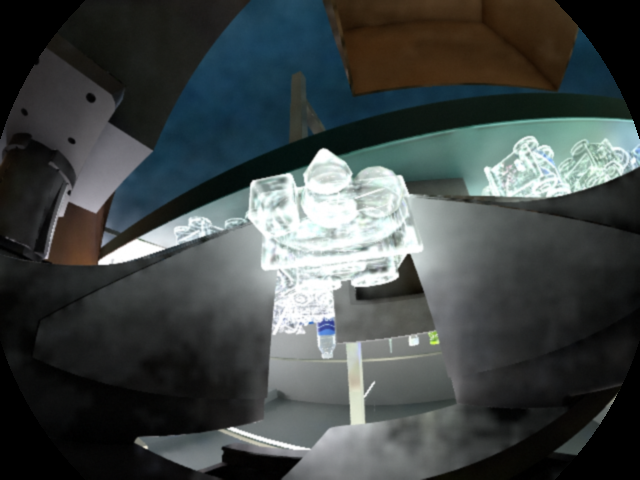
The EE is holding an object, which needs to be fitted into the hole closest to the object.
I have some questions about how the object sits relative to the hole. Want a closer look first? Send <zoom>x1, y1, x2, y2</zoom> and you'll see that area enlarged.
<zoom>210, 160, 520, 470</zoom>
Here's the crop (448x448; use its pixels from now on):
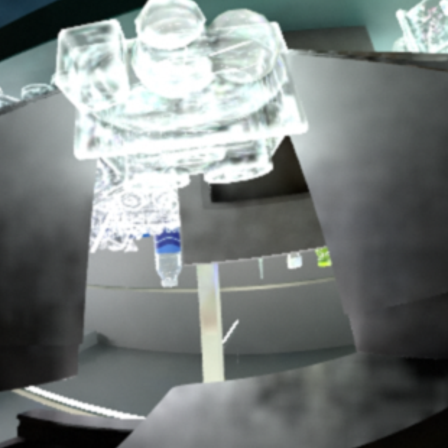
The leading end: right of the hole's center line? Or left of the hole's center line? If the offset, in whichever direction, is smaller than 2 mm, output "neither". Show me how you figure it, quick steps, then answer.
Leading end at (193, 143), hole at (266, 154)
Gap along the axis ≈ 24.3 mm
Pushed straight in, it lands at (197, 156)
Its miss has a component of 69.5 px left
Scale that way ≈ 2.31 px/mm
Offset = 69.5 / 2.31 = 30.1 mm
Answer: left
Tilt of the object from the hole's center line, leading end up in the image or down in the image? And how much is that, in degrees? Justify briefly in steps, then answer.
Leading end at (193, 143)
50 mm back along its center line: (176, 74)
If it were straight, that would be at (177, 89)
The difference has a component of 15.2 px up in the image
At about 4.06 px/mm, that's 15.2 / 4.06 = 3.7 mm
Its back end leans asin(3.7 / 50) = 4° that way, so its leading end points down in the image
Answer: down, 4°
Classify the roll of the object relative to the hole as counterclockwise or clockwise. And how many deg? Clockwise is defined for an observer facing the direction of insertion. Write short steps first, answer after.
Across its leading end, its midline runs from (143, 150) to (244, 135)
Matched to the hole, that would run from (143, 148) to (244, 137)
So it's rolled about 2° counterclockwise
Answer: counterclockwise, 2°
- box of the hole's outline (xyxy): [202, 107, 330, 204]
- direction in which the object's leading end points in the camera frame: [0.17, 0.39, 0.90]
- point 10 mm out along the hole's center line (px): (270, 149)
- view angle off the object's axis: 19°
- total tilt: 4°
